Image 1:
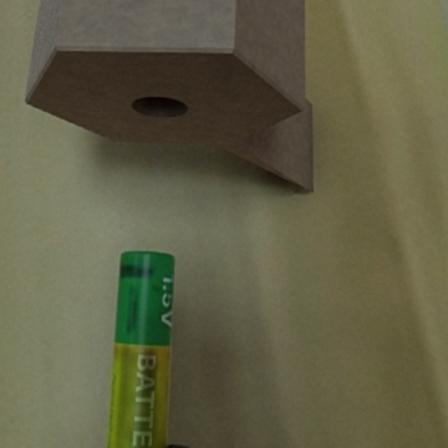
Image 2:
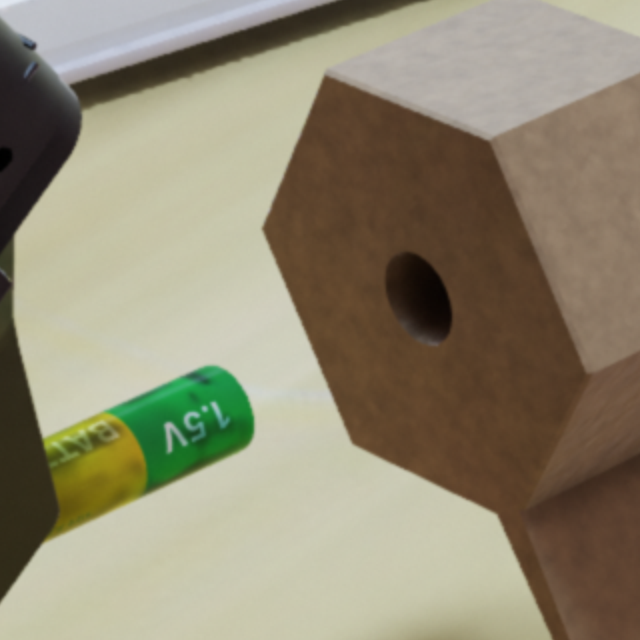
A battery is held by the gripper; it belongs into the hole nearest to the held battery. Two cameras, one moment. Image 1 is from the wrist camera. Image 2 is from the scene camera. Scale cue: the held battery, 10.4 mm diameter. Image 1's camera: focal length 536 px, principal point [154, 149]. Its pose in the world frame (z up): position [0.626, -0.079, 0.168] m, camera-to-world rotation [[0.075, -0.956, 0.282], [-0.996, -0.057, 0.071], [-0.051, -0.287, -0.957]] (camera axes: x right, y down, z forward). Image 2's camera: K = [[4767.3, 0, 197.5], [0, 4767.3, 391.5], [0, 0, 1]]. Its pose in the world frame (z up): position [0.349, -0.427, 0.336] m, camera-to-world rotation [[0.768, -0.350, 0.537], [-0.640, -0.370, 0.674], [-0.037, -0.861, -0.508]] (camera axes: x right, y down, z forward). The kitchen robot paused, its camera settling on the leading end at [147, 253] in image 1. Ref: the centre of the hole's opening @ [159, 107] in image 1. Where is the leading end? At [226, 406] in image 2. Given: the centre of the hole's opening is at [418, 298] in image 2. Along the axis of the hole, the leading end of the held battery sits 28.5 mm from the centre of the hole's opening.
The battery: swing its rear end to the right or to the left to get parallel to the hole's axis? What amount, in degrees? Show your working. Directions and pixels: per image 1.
Leading end at [147, 253]
30 mm back along its center line: [137, 429]
If it were straight, that would be at [134, 428]
The difference has a component of 3.6 px to the right
At about 5.79 px/mm, that's 3.6 / 5.79 = 0.6 mm
Its rear end leans asin(0.6 / 30) = 1° that way, so its leading end points to the left
Answer: 1° left

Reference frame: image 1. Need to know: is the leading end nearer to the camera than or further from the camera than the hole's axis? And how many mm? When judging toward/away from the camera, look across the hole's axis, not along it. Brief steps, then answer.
Image 1: leading end at [147, 253], hole at [159, 107]
Image 2: leading end at [226, 406], hole at [418, 298]
Let g be the gap along the axis, d the offset away from image 1's camera, and s the offset to the right in image 1
s ≈ -0.1 mm
In image 1 it looks 27.6 mm out along the axis: 0.93 g + 0.36 d = 27.6
In image 2 it looks 2.1 mm across the axis (down is positive): 0.75 d + 0.66 s = 2.1
Solving: g = 28.6 mm, d = 2.9 mm
Answer: 2.9 mm further
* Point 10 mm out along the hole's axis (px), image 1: [155, 155]
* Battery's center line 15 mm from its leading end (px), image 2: [124, 453]
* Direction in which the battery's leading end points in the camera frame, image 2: [0.75, -0.34, 0.56]
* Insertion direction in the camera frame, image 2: [0.77, -0.35, 0.54]
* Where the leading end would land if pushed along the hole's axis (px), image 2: [417, 319]
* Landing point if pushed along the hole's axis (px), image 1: [158, 112]

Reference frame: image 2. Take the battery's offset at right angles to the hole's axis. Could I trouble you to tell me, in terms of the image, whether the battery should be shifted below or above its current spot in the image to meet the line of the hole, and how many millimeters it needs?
Above, 2.1 mm

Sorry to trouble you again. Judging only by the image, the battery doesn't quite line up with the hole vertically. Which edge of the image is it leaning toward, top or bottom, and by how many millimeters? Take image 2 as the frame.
Bottom, 2.1 mm
